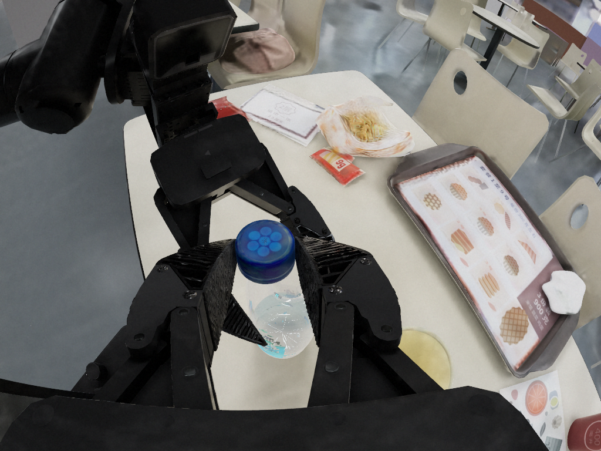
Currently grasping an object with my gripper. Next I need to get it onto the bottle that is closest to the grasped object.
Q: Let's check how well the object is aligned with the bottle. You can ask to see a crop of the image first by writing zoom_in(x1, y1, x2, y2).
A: zoom_in(180, 190, 350, 360)
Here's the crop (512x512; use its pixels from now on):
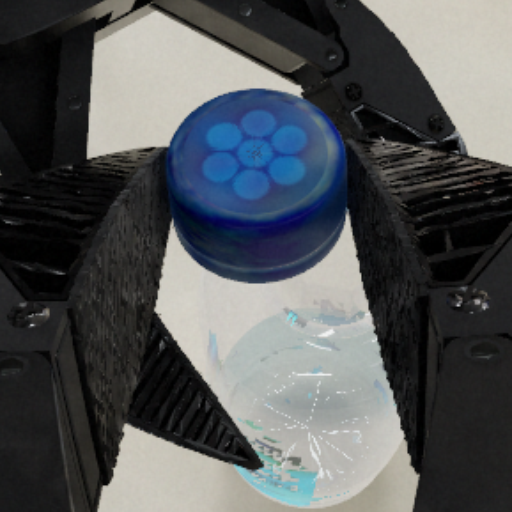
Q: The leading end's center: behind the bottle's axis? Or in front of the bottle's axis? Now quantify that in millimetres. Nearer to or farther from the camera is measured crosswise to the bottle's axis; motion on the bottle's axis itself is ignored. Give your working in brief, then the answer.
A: Leading end at (259, 209), bottle at (336, 234)
Gap along the axis ≈ 10.9 mm
Pushed straight on, it lands at (260, 233)
Its miss has a component of 2.7 px toward the viewer
Scale that way ≈ 4.81 px/mm
Offset = 2.7 / 4.81 = 0.6 mm
Answer: In front, 0.6 mm
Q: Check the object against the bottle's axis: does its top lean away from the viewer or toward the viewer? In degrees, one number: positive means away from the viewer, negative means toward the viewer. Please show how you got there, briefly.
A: If it were straight, the object would be seen about 25° from end-on
It's seen about 34° from end-on
Its top leans 34 - 25 = 9° away from the viewer, so its leading end points toward the viewer
Answer: 9
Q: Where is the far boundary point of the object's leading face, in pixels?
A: (265, 140)
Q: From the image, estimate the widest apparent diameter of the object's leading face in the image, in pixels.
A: 173 px
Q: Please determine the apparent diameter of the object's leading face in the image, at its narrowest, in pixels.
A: 144 px
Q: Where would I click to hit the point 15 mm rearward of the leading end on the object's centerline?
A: (255, 158)
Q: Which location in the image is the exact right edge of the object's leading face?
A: (346, 211)
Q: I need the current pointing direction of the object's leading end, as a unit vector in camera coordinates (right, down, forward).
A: [-0.05, 0.65, 0.76]
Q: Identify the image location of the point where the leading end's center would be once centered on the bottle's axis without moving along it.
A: (340, 210)
